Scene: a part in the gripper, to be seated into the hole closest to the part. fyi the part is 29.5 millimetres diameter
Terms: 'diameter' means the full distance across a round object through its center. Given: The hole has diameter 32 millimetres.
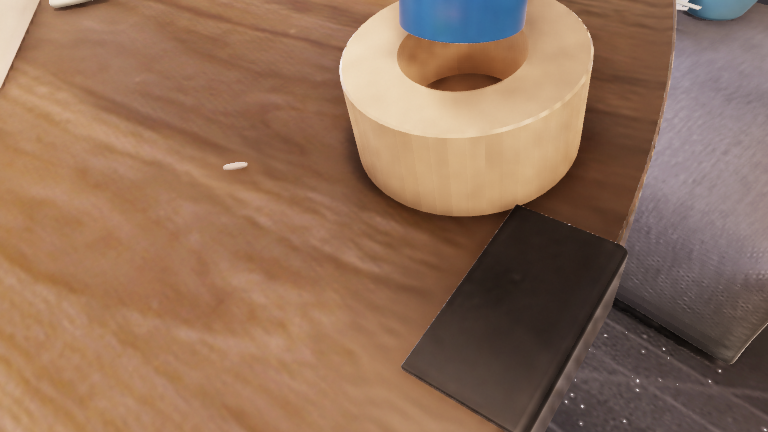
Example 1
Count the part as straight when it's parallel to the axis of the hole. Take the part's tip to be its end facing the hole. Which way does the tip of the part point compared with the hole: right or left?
Left
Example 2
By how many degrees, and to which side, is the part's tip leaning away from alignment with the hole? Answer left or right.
6.2 degrees, left
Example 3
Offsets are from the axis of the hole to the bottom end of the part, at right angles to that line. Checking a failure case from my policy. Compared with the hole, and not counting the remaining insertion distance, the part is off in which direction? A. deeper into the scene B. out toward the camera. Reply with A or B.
A
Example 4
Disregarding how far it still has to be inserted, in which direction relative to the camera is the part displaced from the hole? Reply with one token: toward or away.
away
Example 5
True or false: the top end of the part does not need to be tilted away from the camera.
True
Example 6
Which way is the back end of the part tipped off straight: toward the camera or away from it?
The back end is tipped away from the camera.
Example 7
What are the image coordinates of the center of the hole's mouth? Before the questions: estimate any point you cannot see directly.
(461, 49)
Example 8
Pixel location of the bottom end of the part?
(461, 22)
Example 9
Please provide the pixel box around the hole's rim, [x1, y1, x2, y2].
[396, 12, 529, 91]
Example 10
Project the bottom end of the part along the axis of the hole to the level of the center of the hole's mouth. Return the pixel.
(462, 45)
